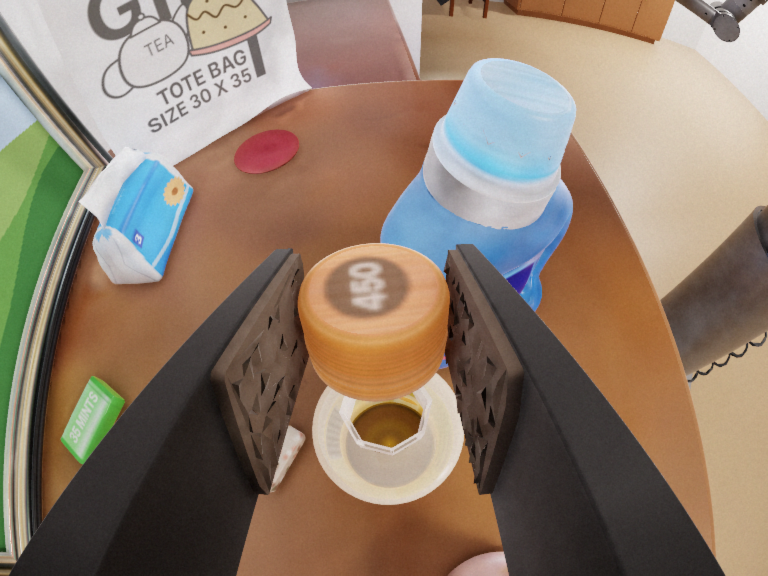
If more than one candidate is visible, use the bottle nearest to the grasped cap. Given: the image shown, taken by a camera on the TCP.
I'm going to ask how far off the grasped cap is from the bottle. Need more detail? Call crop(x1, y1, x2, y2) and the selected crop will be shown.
crop(210, 170, 520, 480)
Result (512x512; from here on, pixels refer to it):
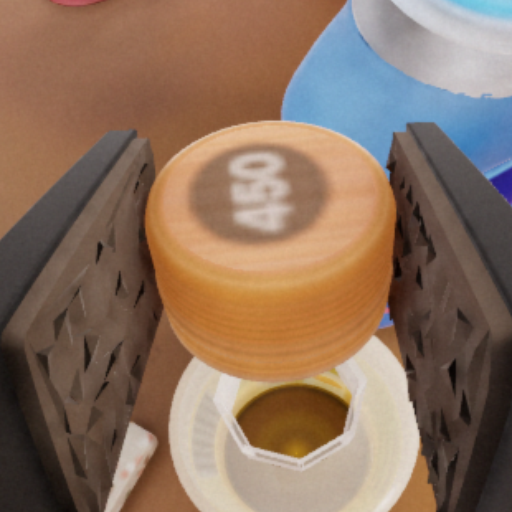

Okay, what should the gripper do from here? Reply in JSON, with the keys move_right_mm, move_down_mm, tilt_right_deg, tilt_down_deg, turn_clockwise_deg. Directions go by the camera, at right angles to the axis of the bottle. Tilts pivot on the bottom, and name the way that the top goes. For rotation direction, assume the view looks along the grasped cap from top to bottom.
{"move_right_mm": 1.7, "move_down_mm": 11.2, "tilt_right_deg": 1, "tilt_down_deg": 18, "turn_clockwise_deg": 0}

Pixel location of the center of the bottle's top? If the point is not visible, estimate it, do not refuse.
(290, 391)

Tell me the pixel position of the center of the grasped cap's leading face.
(275, 286)

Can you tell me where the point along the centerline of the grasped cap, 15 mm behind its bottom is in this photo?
(270, 211)

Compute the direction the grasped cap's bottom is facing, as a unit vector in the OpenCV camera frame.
[0.04, 0.73, 0.68]

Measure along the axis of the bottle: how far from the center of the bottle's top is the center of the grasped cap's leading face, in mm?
Hard to tell when looking along the axis: roughly 14 to 26 mm. A look from the side would settle it.

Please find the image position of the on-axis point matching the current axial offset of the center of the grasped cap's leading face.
(287, 362)

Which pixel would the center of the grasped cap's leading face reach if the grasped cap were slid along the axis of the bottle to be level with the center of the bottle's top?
(280, 329)
